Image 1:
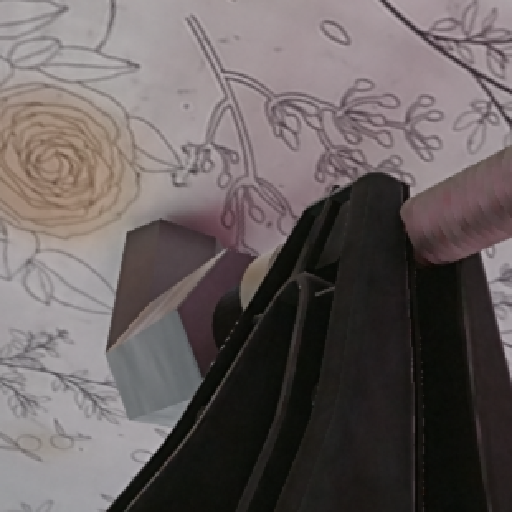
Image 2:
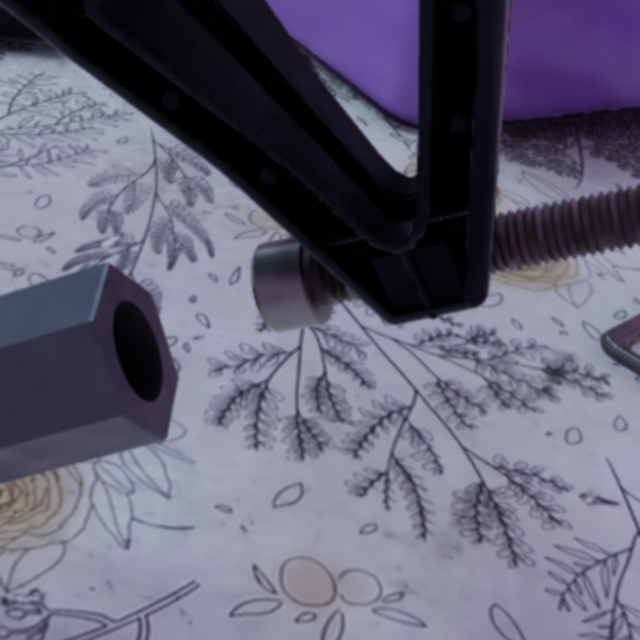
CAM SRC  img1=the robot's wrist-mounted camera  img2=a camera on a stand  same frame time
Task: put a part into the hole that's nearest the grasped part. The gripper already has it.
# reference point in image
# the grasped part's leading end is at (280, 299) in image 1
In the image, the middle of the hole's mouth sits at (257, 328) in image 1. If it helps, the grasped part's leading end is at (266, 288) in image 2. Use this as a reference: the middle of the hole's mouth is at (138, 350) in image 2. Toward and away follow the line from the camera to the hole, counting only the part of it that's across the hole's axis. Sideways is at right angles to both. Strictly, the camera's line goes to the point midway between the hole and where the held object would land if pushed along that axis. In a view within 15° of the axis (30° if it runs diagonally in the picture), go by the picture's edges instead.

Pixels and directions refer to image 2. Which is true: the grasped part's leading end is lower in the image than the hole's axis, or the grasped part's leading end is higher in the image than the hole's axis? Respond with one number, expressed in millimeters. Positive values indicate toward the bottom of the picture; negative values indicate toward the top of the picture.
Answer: -3

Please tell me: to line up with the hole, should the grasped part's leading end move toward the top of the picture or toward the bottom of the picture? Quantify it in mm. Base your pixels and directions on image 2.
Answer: 3 mm down

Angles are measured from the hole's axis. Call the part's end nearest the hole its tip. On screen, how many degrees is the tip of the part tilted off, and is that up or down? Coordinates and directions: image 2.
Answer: 5°, up

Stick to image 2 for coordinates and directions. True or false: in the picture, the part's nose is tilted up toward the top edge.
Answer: True

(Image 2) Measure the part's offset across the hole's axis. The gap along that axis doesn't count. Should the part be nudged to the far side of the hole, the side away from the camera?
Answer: No

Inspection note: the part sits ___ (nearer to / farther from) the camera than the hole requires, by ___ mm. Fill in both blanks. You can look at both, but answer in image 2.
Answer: Farther from, 4 mm

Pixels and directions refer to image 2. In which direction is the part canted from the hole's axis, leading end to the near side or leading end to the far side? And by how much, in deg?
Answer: 3 degrees to the far side
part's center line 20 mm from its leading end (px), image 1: (362, 261)
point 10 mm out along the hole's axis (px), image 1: (283, 316)
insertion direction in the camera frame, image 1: [-0.46, 0.22, 0.86]
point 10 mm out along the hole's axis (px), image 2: (200, 333)
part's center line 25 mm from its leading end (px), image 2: (433, 255)
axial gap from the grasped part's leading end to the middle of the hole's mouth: 20 mm
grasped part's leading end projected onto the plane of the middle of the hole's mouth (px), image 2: (141, 325)
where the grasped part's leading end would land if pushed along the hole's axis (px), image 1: (228, 326)
